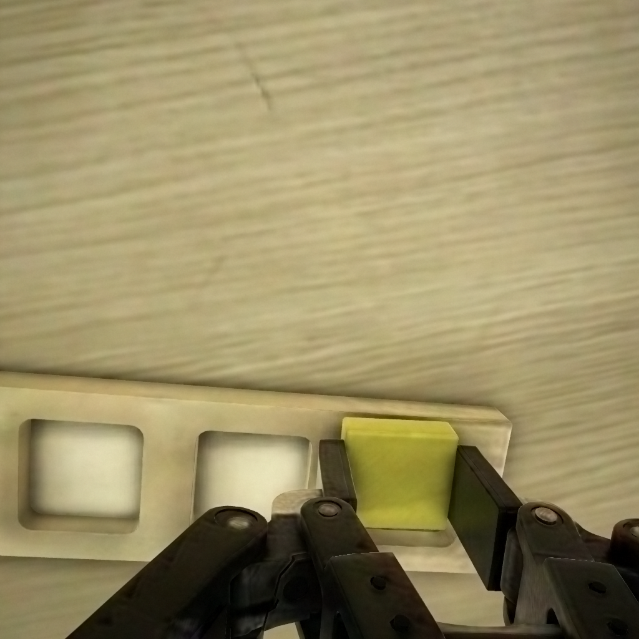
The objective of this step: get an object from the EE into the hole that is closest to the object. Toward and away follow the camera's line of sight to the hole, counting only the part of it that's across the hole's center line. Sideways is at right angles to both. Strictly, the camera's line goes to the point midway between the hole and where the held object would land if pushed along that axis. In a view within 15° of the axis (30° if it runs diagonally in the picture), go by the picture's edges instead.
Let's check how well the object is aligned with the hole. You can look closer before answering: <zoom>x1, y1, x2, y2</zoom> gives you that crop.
<zoom>220, 300, 530, 610</zoom>
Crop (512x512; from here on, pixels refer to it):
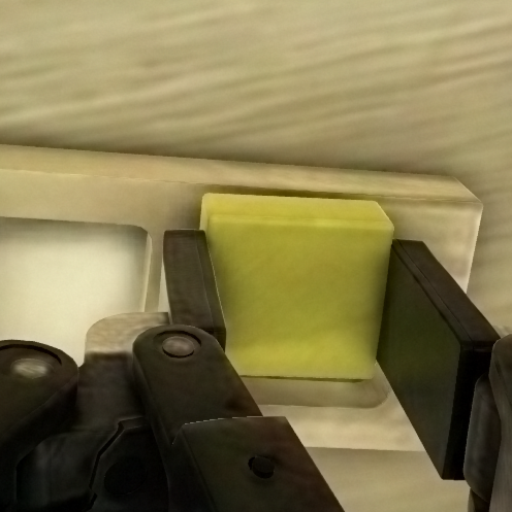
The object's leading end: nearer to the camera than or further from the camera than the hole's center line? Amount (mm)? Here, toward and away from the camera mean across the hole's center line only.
17.3 mm nearer
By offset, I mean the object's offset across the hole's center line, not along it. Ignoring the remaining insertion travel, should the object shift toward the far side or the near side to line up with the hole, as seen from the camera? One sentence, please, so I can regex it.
It should shift toward the far side.
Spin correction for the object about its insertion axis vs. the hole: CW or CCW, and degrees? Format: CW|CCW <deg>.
CW 2
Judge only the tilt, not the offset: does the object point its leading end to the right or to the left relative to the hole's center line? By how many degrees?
2 degrees right
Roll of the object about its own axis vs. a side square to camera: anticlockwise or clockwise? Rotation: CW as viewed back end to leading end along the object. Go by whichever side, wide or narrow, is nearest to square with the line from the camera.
Clockwise
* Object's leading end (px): [282, 271]
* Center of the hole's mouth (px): [313, 323]
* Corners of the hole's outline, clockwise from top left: [235, 230], [417, 242], [387, 410], [211, 402]
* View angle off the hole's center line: 33 degrees
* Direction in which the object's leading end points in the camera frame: [-0.06, -0.21, 0.97]
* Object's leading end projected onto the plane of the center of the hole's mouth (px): [273, 252]
